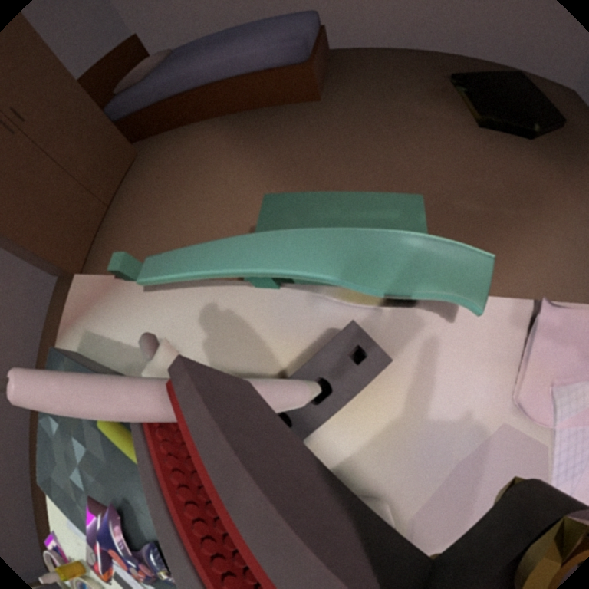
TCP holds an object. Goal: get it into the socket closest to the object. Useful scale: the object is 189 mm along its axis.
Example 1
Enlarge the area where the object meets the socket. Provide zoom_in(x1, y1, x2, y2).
zoom_in(260, 340, 360, 440)
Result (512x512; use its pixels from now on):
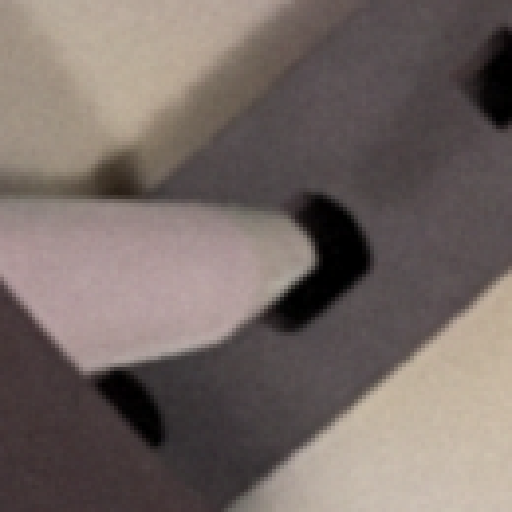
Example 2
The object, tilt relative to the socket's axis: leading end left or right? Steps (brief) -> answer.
Leading end at [277, 265]
50 mm back along its center line: [56, 290]
If it were straight, that would be at [170, 273]
The difference has a component of 116.9 px left
At about 13.08 px/mm, that's 116.9 / 13.08 = 8.9 mm
Its tail end leans asin(8.9 / 50) = 10° that way, so its leading end points right
Answer: Right
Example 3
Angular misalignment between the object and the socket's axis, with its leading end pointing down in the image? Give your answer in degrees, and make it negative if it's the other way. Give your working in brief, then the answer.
Leading end at [277, 265]
50 mm back along its center line: [56, 290]
If it were straight, that would be at [170, 273]
The difference has a component of 19.1 px down in the image
At about 13.17 px/mm, that's 19.1 / 13.17 = 1.5 mm
Its tail end leans asin(1.5 / 50) = 2° that way, so its leading end points up in the image
Answer: -2
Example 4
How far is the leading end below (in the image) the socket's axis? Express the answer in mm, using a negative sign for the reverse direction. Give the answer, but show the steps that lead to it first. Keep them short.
Leading end at [277, 265], socket at [297, 262]
Gap along the axis ≈ 12.5 mm
Pushed straight in, it lands at [294, 263]
Its miss has a component of 1.6 px down in the image
Scale that way ≈ 8.4 px/mm
Offset = 1.6 / 8.4 = 0.2 mm
Answer: 0.2
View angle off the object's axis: 19°
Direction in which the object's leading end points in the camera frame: [0.40, 0.29, 0.87]
